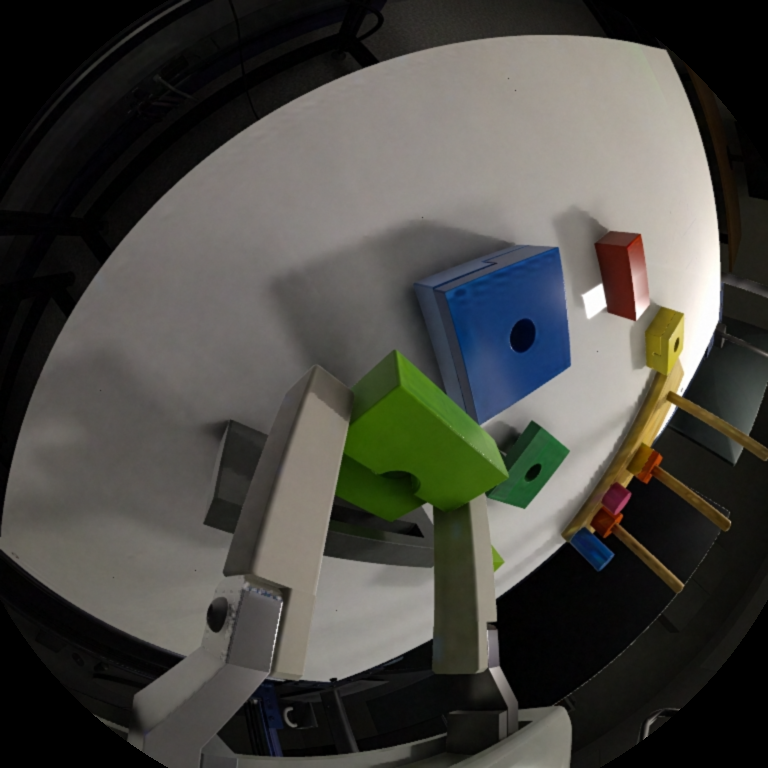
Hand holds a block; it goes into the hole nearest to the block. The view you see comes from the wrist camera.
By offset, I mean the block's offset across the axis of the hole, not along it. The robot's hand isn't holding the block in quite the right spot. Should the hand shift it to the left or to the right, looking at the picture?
It should shift it to the right.

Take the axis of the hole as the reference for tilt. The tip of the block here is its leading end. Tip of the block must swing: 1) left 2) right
2

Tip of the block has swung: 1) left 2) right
1

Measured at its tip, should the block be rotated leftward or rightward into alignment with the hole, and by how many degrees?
Rightward, 17.2°

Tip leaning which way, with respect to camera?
Away from the camera.

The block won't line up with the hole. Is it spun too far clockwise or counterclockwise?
It's spun 6.4° too far clockwise.

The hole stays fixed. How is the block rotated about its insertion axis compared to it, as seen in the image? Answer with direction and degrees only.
clockwise 6.4 degrees

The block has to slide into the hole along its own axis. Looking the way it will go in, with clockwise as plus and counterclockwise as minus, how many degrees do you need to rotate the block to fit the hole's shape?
-6.4°

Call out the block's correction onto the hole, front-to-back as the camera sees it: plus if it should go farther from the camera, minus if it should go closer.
+7.3 mm

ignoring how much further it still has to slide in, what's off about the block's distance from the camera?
it's too close
